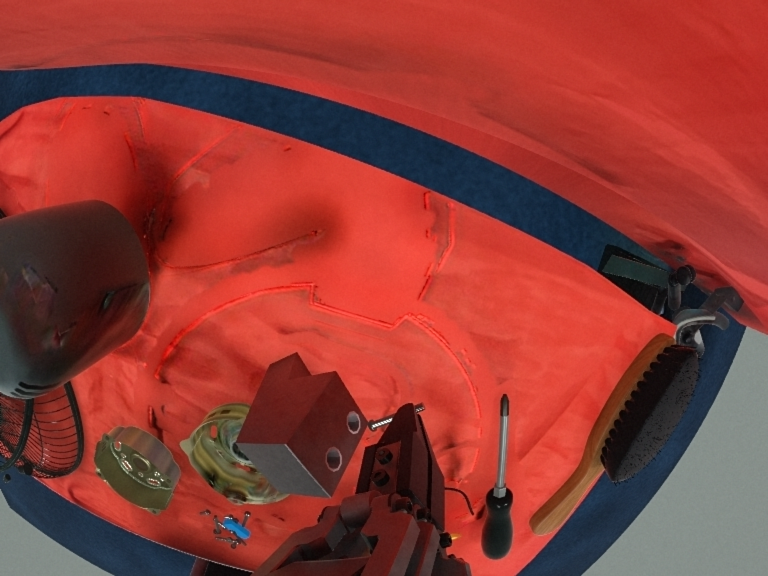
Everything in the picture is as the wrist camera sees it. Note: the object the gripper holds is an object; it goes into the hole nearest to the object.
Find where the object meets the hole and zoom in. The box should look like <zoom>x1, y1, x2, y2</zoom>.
<zoom>330, 390, 430, 490</zoom>
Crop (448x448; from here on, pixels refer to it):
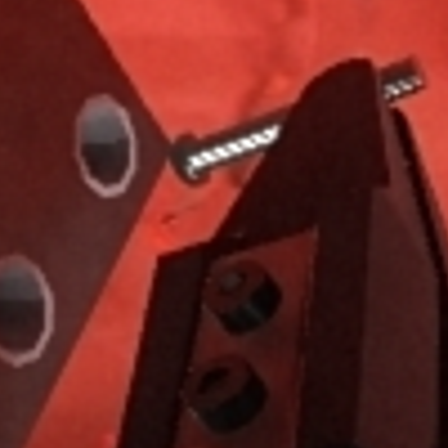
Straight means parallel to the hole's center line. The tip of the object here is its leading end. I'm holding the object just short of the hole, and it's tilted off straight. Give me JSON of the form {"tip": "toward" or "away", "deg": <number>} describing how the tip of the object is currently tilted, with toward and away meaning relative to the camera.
{"tip": "toward", "deg": 10}
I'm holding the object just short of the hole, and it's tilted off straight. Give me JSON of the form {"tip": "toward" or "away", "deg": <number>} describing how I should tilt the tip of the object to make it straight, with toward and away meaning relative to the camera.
{"tip": "away", "deg": 10}
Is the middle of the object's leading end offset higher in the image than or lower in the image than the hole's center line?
Lower
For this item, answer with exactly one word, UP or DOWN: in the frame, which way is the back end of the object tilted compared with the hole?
UP
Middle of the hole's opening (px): [105, 145]
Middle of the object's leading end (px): [177, 164]
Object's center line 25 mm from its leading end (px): [387, 84]
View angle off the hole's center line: 54 deg
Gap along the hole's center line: 9.1 mm
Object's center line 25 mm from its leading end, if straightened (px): [386, 140]
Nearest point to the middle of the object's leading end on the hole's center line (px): [173, 138]
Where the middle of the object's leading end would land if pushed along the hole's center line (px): [109, 171]
